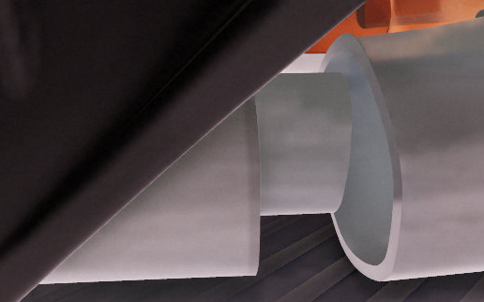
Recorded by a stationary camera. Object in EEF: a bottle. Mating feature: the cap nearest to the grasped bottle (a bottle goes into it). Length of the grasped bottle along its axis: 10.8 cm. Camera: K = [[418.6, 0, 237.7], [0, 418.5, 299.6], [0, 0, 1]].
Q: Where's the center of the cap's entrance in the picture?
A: (346, 157)
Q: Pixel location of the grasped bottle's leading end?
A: (333, 146)
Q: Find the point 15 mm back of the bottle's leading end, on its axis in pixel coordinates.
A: (225, 150)
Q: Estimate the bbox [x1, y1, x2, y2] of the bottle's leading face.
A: [317, 72, 354, 212]
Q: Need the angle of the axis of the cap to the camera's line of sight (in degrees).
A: 76 degrees
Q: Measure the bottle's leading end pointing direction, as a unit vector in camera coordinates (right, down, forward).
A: [1.00, -0.05, 0.05]
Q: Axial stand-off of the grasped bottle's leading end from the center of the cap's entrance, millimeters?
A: 2.2 mm
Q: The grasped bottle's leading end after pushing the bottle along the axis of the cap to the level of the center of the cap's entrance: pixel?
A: (349, 144)
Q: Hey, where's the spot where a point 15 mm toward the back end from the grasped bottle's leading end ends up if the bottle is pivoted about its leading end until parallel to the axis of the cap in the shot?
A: (225, 160)
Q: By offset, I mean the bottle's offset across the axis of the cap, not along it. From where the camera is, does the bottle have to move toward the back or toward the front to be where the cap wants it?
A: back
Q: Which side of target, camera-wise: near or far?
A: Near.
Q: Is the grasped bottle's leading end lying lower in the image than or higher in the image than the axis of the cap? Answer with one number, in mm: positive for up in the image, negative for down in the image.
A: 1.7
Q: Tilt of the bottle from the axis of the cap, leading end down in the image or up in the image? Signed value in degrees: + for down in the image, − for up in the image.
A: 5
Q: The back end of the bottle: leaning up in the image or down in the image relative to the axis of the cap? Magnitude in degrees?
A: Up, 5 degrees
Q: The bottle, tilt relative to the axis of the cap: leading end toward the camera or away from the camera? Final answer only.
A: Away
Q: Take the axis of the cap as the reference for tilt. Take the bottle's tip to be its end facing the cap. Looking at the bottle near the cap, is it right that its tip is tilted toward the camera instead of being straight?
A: No
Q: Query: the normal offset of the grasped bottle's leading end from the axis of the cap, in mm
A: 2.5 mm
